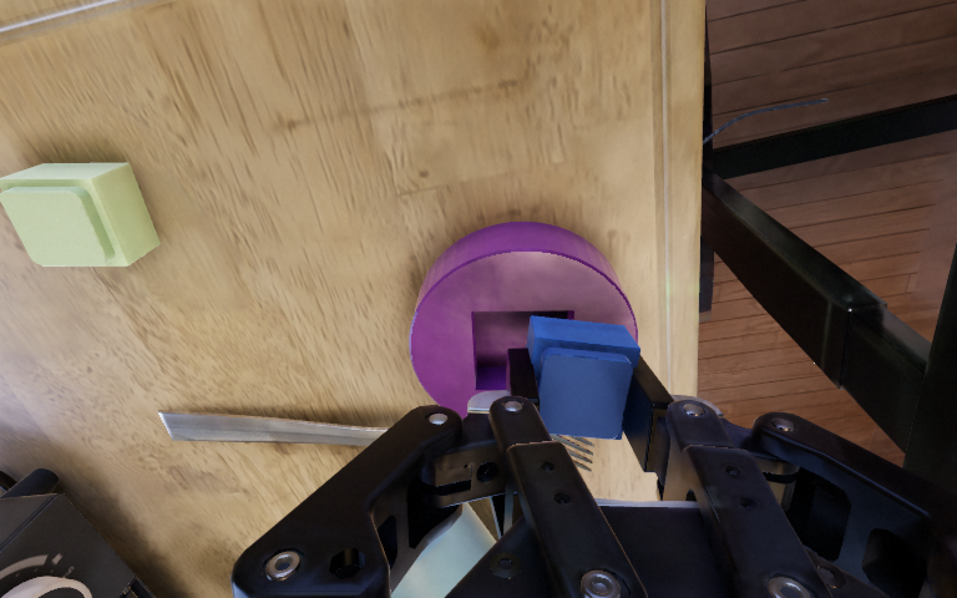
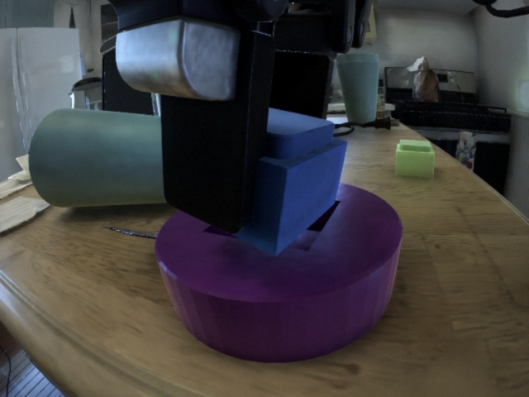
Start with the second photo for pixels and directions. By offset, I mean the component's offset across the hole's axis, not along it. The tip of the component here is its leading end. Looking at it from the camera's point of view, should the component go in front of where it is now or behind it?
behind
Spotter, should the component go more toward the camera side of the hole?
No
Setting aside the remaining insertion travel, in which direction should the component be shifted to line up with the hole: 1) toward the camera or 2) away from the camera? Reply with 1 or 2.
2
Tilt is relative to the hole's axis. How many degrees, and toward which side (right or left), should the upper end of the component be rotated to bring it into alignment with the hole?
11° to the left
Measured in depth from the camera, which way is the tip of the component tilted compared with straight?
Away from the camera
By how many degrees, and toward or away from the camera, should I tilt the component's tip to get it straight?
7 degrees, toward the camera.
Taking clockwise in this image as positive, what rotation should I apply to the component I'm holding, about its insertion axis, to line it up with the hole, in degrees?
-8°
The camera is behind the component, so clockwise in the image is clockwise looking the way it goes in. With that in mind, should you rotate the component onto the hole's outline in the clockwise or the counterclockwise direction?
Rotate it in the counterclockwise direction.
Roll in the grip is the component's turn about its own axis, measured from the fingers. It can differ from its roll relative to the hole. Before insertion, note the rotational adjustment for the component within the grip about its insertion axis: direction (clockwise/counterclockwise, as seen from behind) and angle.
Counterclockwise, 5°
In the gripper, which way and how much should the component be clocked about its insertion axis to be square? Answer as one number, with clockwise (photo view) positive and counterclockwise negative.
-5°
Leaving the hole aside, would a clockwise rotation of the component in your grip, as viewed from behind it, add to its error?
Yes
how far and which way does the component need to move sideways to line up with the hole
5 mm right
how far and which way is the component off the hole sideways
5 mm left
